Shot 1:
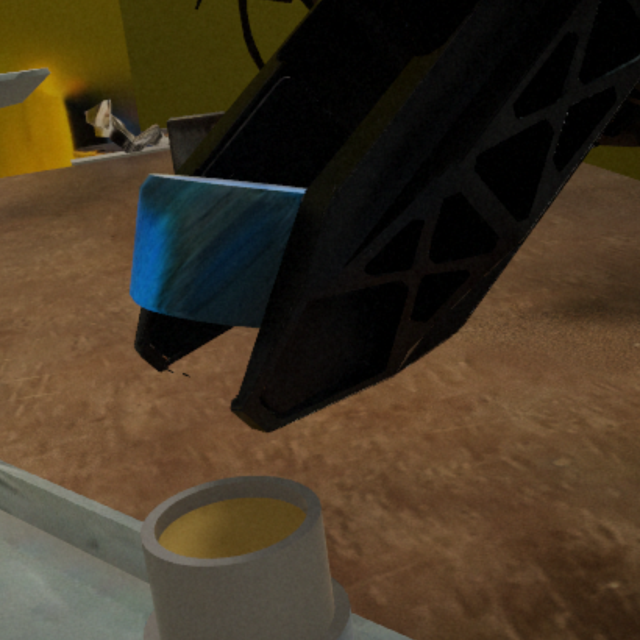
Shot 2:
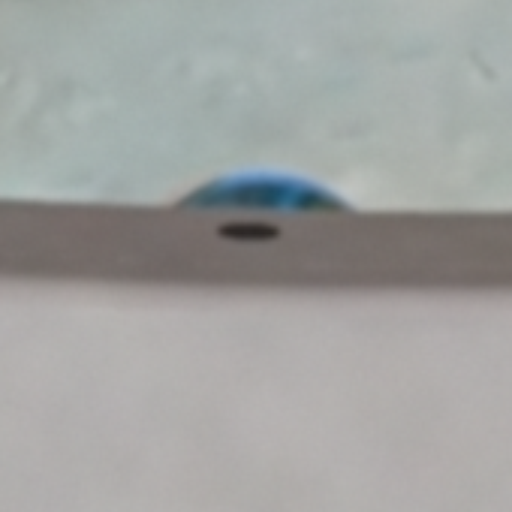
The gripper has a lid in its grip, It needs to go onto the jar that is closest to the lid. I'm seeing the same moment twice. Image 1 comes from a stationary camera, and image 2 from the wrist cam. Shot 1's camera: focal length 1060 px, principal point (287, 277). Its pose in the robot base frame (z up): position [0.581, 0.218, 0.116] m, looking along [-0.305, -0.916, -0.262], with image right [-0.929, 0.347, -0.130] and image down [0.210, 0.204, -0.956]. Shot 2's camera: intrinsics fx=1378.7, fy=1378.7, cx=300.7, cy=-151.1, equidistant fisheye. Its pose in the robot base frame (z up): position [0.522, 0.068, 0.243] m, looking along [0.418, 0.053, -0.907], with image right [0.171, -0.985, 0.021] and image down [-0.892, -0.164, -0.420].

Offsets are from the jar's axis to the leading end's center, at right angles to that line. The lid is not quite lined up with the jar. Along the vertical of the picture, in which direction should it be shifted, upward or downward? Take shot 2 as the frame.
Upward
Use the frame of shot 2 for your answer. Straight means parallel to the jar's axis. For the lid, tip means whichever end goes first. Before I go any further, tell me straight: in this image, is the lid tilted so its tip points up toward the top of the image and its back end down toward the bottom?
Yes
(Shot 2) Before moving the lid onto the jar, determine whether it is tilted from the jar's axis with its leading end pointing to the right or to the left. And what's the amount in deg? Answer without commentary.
Left, 1°
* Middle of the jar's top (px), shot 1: (230, 517)
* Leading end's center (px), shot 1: (241, 309)
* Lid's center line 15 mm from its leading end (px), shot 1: (251, 209)
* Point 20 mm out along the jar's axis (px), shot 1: (210, 392)
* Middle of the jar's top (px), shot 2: (227, 261)
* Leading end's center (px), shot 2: (262, 303)
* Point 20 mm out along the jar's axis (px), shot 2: (222, 241)
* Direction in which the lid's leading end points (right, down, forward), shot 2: [-0.04, 0.15, 0.99]
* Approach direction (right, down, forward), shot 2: [-0.02, 0.42, 0.91]
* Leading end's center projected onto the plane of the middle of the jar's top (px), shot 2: (263, 324)
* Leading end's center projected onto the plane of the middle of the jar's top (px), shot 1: (267, 485)
